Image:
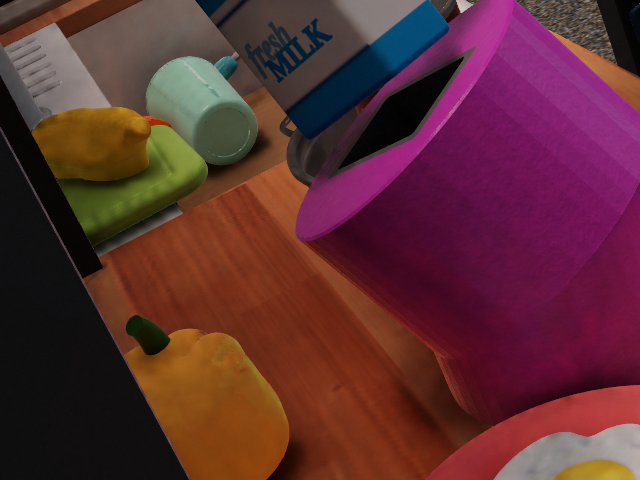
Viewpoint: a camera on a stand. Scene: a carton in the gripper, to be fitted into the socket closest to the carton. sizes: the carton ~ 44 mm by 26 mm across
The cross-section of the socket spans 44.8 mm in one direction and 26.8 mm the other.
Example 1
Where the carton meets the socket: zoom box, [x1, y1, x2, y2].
[250, 0, 510, 260]
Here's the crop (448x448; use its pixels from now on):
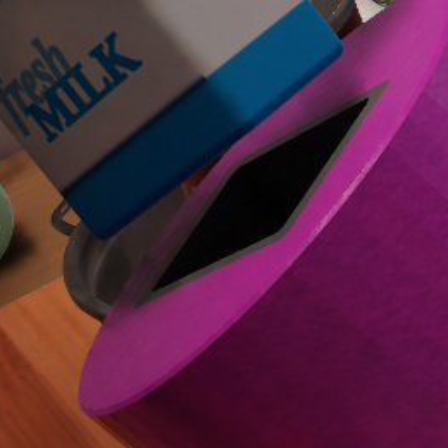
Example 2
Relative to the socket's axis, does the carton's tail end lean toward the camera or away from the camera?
away
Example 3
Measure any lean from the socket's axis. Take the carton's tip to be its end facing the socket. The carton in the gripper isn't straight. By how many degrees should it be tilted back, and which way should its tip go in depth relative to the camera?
10°, tip away from the camera
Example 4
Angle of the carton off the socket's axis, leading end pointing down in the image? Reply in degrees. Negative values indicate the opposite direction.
10
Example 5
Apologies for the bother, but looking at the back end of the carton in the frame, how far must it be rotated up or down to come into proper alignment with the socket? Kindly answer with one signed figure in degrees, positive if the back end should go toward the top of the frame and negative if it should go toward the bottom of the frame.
-10°
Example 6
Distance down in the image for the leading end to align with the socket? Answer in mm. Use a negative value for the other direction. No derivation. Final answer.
2
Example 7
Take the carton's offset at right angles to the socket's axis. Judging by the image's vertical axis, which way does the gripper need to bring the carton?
Down
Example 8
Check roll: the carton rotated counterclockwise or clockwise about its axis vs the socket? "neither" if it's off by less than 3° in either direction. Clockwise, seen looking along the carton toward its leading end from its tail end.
counterclockwise
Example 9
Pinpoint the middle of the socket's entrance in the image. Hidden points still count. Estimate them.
(256, 198)
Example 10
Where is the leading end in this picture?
(222, 150)
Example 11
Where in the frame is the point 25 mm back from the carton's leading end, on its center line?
(118, 20)
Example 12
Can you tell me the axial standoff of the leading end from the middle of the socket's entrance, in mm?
9 mm
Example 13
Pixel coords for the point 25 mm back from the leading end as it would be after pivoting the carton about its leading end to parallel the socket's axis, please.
(97, 42)
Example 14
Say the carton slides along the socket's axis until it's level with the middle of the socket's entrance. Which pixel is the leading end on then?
(263, 186)
